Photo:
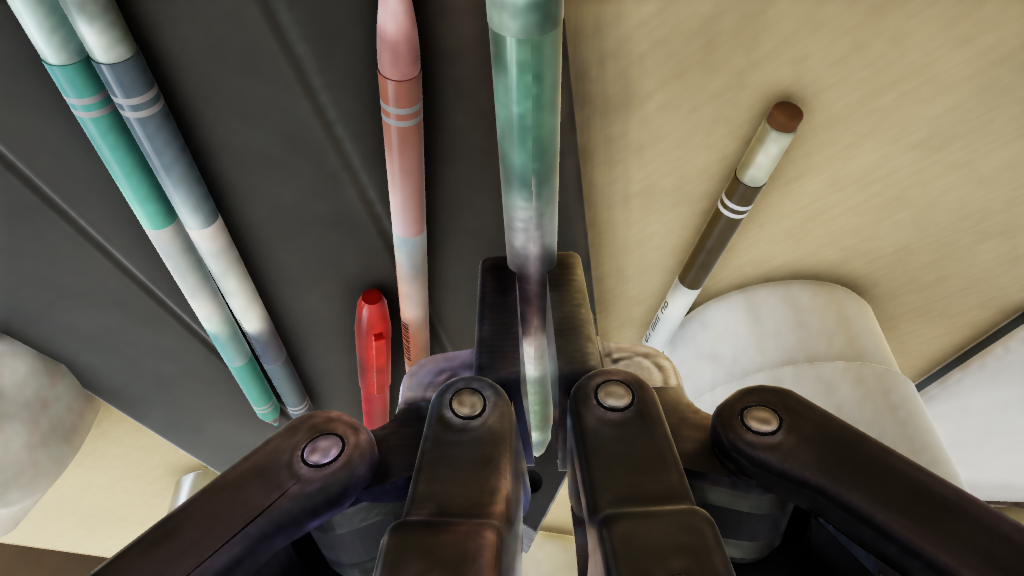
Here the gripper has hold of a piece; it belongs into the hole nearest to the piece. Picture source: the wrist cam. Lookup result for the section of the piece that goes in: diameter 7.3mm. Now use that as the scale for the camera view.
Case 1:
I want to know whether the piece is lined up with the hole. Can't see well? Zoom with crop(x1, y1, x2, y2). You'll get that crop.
crop(490, 420, 590, 520)
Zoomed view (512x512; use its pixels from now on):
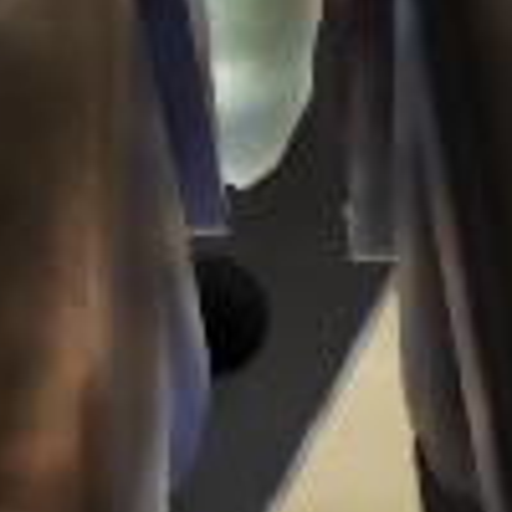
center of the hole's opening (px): (209, 314)
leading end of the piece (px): (241, 176)
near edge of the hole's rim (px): (191, 371)
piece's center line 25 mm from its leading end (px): (236, 12)
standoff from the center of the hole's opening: 17.4 mm
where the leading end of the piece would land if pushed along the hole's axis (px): (211, 274)
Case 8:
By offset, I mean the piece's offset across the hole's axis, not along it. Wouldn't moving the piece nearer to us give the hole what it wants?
Yes
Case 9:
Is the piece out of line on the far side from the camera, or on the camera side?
On the far side from the camera, 2.6 mm.
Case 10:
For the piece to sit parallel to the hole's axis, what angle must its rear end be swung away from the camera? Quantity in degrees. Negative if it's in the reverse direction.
3
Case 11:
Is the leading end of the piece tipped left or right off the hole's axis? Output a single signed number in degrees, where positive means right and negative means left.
7
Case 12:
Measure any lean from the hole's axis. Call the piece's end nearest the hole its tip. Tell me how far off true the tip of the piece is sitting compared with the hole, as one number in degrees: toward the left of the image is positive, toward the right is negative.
-7°
